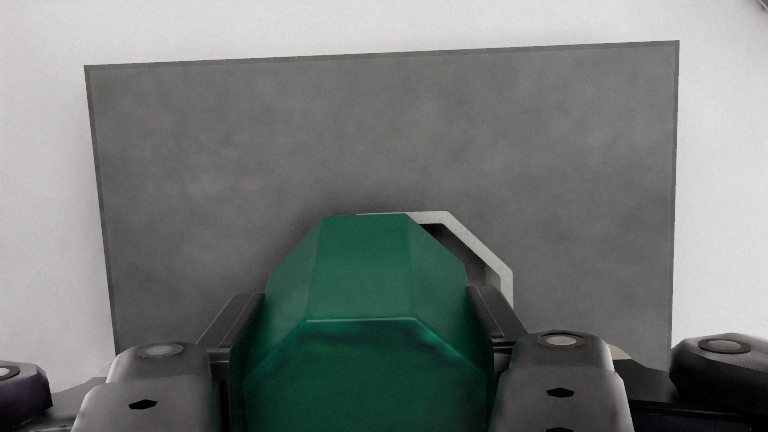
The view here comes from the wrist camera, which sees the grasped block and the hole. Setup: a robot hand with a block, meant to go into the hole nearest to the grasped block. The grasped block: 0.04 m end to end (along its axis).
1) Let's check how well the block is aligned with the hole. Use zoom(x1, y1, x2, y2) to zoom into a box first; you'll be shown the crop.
zoom(210, 2, 640, 432)
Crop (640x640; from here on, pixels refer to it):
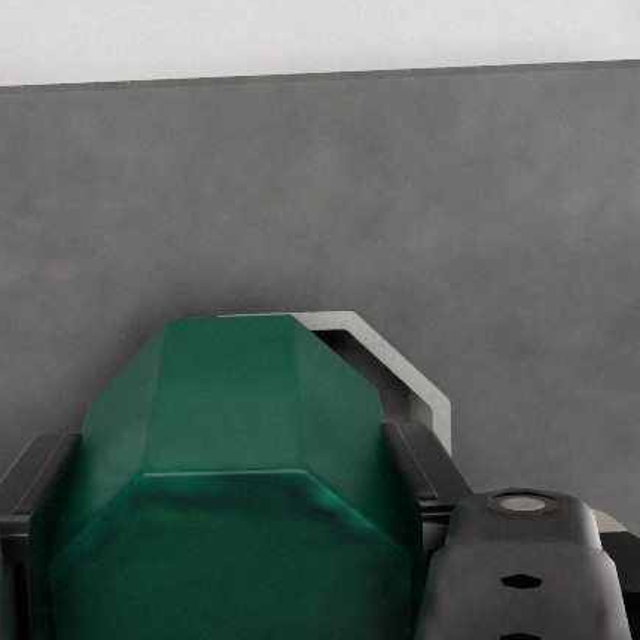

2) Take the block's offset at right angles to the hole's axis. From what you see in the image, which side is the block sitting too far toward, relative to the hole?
The left

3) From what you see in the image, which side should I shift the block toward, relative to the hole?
The right

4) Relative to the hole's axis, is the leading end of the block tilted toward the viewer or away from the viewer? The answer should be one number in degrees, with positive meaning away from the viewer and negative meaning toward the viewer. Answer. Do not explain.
-11

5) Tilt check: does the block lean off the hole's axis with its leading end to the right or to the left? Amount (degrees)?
right, 1°

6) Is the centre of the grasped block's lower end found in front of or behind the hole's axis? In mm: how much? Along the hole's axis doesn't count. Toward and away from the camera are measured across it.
in front, 5.4 mm

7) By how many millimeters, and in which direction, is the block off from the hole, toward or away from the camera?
5.4 mm toward the camera

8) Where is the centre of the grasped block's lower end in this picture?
(236, 446)

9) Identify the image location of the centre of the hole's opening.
(290, 471)

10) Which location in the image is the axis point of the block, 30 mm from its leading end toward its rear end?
(233, 580)

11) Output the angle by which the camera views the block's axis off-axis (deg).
28°

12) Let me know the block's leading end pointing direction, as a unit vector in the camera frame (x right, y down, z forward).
[0.00, -0.38, 0.93]

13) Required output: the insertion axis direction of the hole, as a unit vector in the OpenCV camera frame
[-0.01, -0.19, 0.98]

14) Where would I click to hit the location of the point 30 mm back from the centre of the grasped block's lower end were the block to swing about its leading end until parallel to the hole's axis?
(234, 530)

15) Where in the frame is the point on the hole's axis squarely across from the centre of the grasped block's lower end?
(291, 483)

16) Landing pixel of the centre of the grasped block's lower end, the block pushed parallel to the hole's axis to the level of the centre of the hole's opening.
(237, 435)

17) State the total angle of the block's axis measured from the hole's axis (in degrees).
11°
